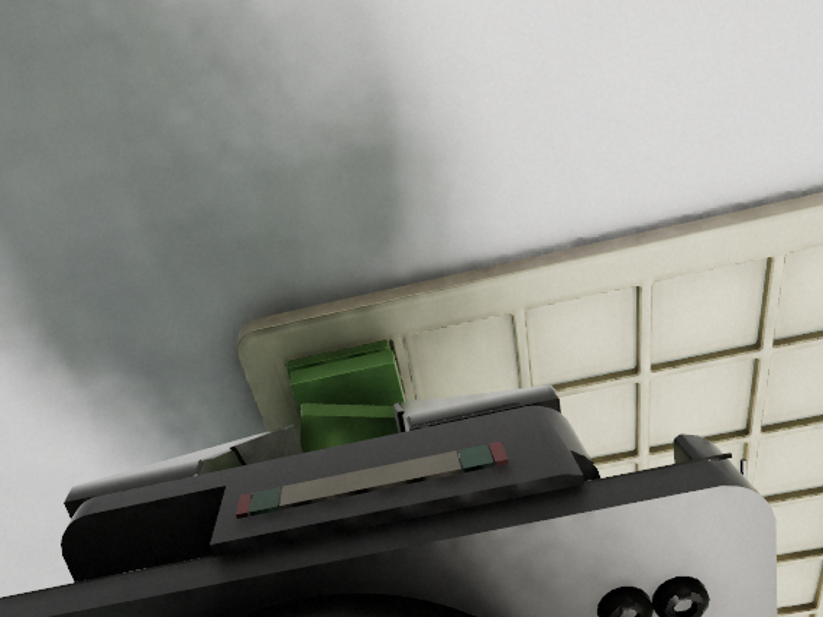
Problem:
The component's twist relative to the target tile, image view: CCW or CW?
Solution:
CW

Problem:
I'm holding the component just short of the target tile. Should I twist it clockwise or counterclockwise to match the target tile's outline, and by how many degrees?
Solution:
Counterclockwise, 17 degrees.

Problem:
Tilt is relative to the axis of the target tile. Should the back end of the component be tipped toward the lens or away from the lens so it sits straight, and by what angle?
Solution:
Away from the lens, 9°

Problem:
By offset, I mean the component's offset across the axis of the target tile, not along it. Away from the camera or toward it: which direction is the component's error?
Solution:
Away from the camera.

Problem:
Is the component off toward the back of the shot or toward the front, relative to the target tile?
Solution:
Toward the back
